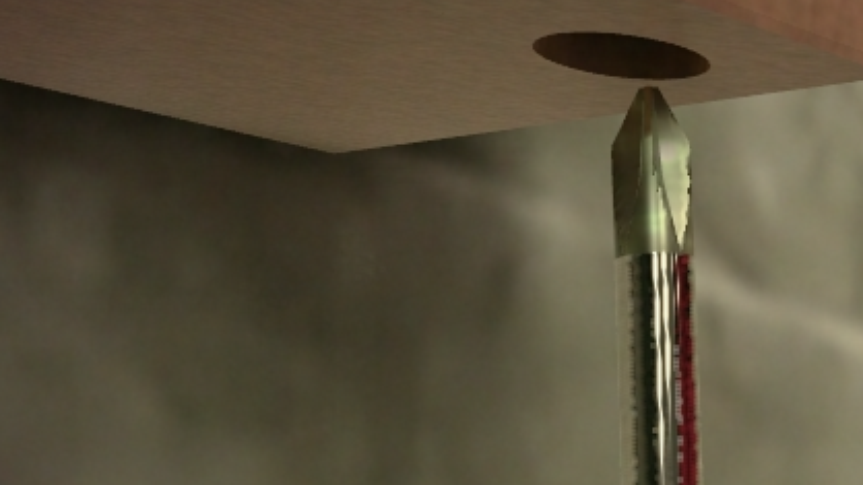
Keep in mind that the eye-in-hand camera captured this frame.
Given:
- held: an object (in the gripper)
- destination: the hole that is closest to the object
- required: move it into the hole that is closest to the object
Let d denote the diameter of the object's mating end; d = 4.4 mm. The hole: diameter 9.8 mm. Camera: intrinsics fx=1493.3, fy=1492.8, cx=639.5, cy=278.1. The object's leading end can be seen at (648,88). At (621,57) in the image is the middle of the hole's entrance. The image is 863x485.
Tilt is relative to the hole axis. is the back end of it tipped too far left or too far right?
right
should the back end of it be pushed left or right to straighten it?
left
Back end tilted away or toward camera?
toward
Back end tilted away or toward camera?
toward
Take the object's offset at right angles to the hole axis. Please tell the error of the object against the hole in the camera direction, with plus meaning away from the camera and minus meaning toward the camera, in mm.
+1.9 mm
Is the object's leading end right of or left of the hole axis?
Right
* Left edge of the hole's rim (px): (532,46)
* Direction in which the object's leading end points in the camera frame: [-0.03, -0.99, 0.16]
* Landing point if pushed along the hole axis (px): (650,68)
